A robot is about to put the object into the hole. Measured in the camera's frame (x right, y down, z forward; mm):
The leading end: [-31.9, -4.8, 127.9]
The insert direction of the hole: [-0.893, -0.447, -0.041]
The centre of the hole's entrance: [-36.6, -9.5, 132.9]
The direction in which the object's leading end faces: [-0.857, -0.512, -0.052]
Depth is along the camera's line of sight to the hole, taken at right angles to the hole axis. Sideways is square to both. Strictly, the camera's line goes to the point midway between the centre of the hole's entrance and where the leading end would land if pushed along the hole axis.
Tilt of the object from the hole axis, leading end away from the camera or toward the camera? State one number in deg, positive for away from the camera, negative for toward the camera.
-0.9

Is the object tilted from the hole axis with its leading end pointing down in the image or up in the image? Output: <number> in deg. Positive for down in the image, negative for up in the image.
-4.2

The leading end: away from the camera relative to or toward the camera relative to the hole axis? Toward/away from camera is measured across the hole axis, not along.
toward

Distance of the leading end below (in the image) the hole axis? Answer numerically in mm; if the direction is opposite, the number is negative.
3
